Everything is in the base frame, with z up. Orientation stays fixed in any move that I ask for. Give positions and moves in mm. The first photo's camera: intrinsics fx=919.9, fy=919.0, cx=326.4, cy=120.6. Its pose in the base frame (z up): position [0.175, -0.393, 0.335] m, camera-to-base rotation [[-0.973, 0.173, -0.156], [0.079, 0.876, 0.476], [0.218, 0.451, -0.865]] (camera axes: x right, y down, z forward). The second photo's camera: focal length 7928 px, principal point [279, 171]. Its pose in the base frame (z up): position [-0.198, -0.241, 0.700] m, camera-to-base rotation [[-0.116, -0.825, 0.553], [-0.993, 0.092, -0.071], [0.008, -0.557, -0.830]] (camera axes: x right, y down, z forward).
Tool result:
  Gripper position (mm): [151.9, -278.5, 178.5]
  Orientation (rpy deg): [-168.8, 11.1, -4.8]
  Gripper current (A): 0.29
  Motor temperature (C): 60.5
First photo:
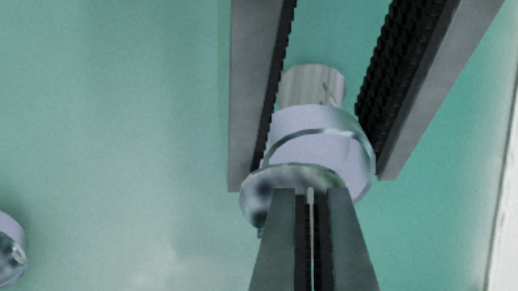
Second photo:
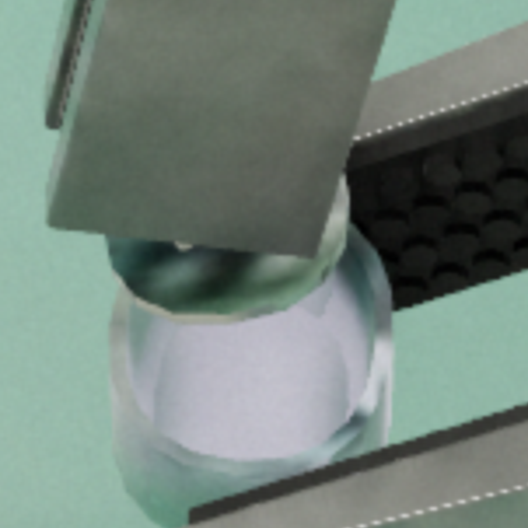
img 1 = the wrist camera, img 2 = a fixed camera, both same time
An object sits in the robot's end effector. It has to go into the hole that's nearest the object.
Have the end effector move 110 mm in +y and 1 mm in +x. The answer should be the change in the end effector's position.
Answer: [1.0, 110.0, 0.0]
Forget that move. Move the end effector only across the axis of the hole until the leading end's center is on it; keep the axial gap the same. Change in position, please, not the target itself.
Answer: [-7.2, -1.3, 0.0]
